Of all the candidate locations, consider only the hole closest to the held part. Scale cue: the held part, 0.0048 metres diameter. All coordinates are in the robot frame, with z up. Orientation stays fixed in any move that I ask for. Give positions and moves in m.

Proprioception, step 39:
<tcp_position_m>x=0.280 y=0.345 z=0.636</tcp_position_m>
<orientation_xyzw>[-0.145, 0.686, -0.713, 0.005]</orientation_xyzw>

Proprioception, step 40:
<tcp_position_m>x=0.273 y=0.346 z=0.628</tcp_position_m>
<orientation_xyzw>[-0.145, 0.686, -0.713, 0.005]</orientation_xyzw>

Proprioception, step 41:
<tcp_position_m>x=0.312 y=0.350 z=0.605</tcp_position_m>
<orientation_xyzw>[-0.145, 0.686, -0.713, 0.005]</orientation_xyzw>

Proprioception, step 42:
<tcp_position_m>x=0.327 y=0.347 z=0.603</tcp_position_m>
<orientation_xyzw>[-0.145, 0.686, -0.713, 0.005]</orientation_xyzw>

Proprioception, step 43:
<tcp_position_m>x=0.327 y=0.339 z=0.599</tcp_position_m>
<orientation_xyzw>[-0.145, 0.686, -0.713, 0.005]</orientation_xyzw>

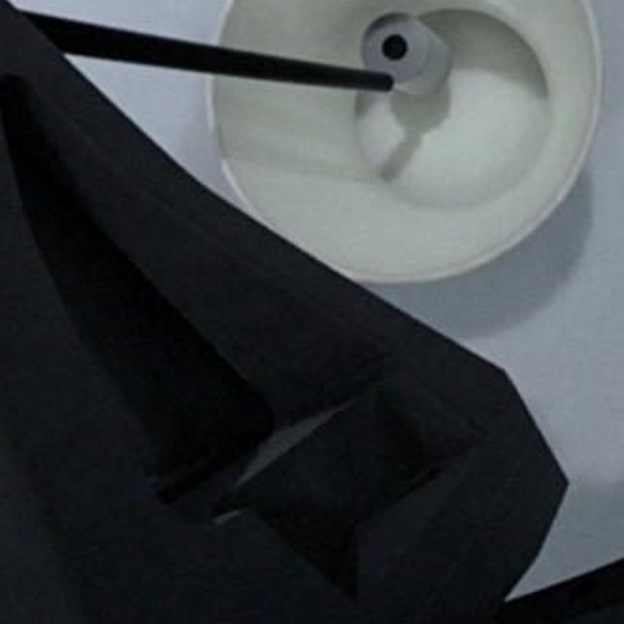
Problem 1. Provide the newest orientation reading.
[-0.145, 0.686, -0.713, 0.005]
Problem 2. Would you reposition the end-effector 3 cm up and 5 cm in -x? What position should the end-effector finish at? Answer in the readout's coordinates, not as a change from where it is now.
x=0.277 y=0.339 z=0.629
